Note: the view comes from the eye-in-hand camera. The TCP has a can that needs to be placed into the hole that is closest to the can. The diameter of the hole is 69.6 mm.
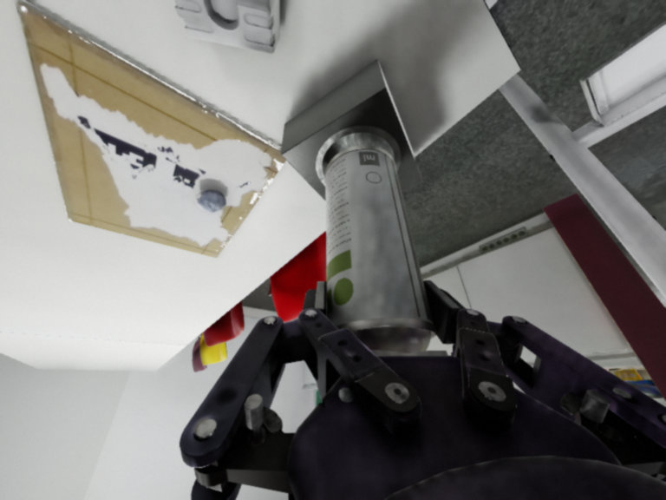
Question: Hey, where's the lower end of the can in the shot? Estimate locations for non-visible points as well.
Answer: [360, 176]
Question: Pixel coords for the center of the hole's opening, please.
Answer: [357, 166]
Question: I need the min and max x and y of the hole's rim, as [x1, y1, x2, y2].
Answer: [322, 132, 394, 192]
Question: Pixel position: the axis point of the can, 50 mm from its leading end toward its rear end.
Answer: [365, 219]
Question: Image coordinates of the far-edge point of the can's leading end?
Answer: [363, 201]
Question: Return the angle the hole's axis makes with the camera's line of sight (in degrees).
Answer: 40°
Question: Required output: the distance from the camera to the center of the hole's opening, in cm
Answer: 24.6 cm
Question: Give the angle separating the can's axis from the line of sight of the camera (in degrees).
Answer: 42°
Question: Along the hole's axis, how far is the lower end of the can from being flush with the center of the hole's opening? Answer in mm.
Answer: 18.6 mm
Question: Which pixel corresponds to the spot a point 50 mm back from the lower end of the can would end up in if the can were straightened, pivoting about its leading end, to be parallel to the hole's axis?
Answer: [365, 219]
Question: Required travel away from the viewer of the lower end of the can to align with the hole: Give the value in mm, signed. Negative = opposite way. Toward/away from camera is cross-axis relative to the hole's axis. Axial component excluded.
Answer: 3.3
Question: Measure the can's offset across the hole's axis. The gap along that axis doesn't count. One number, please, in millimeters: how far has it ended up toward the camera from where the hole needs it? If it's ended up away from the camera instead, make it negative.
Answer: +3.3 mm
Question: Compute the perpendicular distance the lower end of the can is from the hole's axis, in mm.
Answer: 3.4 mm
